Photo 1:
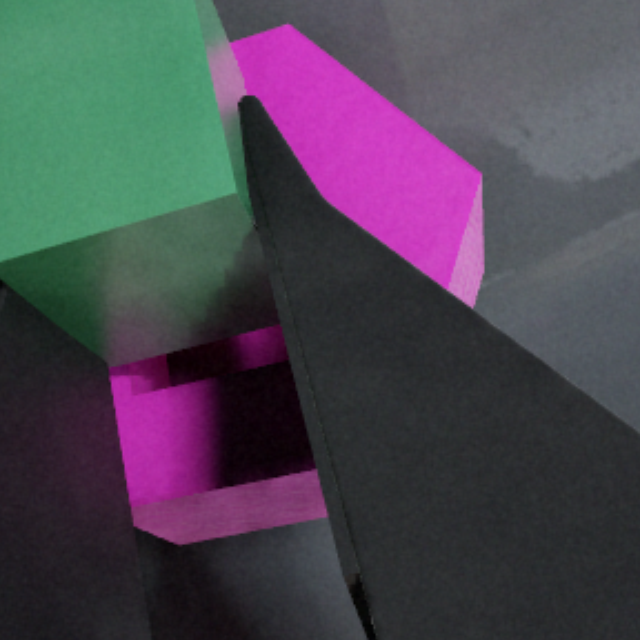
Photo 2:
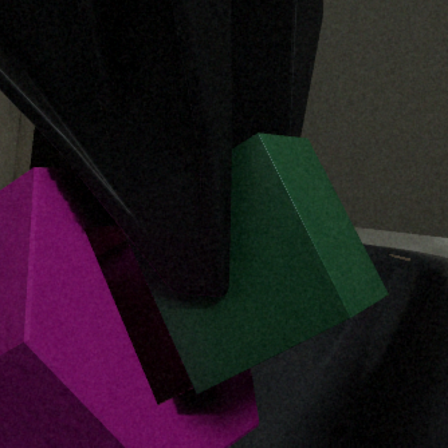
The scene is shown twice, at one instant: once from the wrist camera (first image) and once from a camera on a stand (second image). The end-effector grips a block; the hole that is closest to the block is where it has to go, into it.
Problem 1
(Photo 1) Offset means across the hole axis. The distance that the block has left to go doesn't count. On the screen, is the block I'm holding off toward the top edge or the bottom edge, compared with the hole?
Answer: top
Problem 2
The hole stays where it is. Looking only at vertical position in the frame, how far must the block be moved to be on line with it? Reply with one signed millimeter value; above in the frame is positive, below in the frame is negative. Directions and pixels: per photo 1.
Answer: -1.4 mm
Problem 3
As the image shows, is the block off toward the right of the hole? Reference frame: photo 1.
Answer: No
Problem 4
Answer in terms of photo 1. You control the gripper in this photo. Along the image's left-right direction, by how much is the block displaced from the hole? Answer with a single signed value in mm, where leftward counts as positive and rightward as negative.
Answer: +1.0 mm
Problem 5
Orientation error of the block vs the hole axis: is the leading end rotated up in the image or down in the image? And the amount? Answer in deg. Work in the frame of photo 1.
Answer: 0.3° up
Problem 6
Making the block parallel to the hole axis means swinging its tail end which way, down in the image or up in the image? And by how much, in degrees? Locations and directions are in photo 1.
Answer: 0.3° up
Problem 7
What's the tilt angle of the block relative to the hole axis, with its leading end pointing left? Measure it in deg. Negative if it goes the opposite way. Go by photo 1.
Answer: 0.5
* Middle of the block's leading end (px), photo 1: (179, 215)
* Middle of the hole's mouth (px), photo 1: (202, 246)
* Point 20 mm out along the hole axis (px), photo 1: (159, 184)
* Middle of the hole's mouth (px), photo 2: (156, 304)
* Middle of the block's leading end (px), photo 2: (189, 294)
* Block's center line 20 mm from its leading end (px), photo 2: (263, 253)
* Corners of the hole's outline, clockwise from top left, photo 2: (83, 228), (155, 221), (222, 372), (158, 405)
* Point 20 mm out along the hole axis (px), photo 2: (228, 264)
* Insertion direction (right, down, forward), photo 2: [-0.82, 0.48, 0.31]
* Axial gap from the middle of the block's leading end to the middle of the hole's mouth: 8.0 mm
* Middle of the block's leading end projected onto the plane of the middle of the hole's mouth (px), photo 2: (161, 310)
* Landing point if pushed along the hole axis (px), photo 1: (195, 238)
